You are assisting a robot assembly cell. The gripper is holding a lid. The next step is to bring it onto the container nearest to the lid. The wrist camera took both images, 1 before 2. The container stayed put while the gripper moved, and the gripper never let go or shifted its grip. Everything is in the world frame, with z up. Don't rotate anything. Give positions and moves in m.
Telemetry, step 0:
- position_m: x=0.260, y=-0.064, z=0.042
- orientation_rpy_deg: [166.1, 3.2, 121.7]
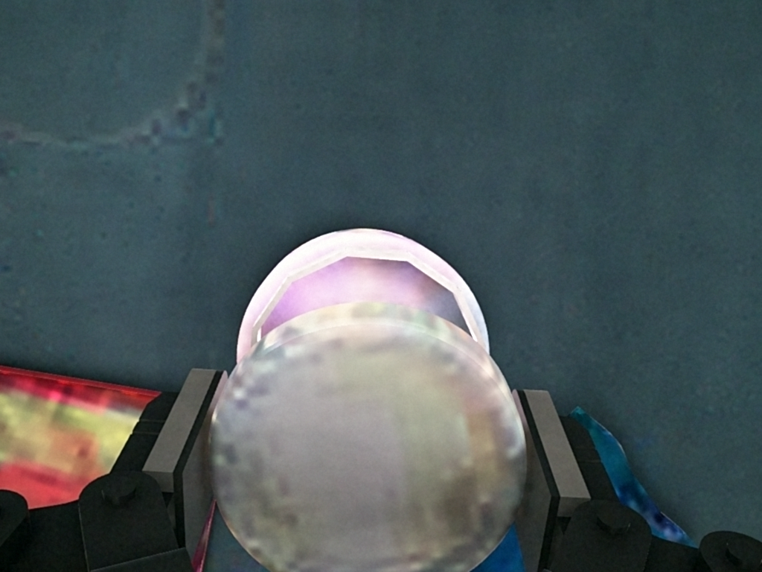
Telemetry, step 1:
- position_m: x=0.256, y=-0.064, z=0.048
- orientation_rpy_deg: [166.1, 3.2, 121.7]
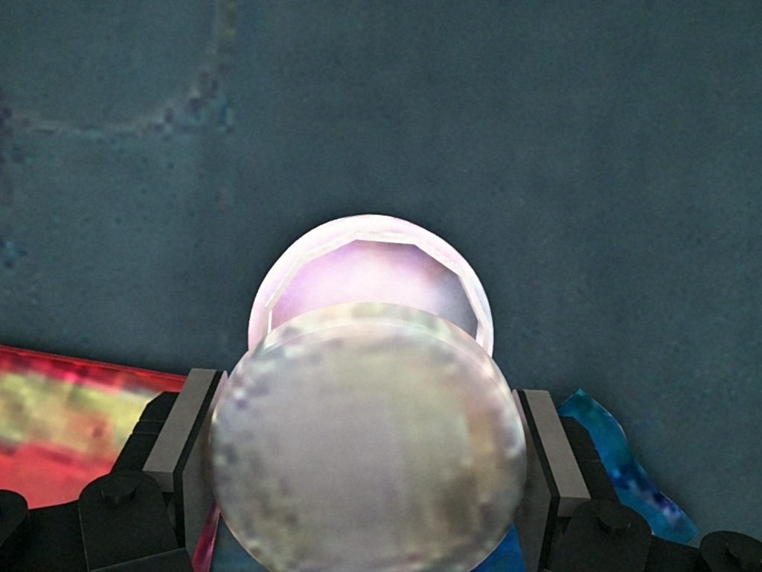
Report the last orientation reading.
[166.1, 3.2, 121.7]

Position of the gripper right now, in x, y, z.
x=0.256, y=-0.064, z=0.048

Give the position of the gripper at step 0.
x=0.260, y=-0.064, z=0.042
